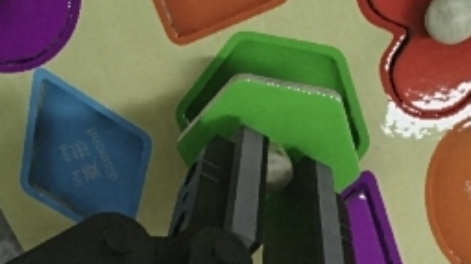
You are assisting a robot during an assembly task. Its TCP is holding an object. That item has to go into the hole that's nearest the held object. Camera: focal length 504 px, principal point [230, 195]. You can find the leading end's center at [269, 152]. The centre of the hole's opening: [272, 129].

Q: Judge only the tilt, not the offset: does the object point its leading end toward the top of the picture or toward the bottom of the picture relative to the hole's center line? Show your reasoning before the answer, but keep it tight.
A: Leading end at [269, 152]
10 mm back along its center line: [269, 175]
If it were straight, that would be at [269, 162]
The difference has a component of 13.9 px toward the bottom of the picture
At about 3.75 px/mm, that's 13.9 / 3.75 = 3.7 mm
Its back end leans asin(3.7 / 10) = 22° that way, so its leading end points toward the top of the picture
=> up
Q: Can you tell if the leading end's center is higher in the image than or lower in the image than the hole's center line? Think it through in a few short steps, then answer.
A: Leading end at [269, 152], hole at [272, 129]
Gap along the axis ≈ 13.8 mm
Pushed straight in, it lands at [270, 141]
Its miss has a component of 12.0 px toward the bottom of the picture
Scale that way ≈ 3.3 px/mm
Offset = 12.0 / 3.3 = 3.6 mm
=> lower
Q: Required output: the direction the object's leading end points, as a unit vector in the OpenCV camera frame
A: [0.06, -0.66, 0.75]
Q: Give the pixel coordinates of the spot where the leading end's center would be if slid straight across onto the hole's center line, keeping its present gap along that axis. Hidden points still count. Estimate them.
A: [271, 139]
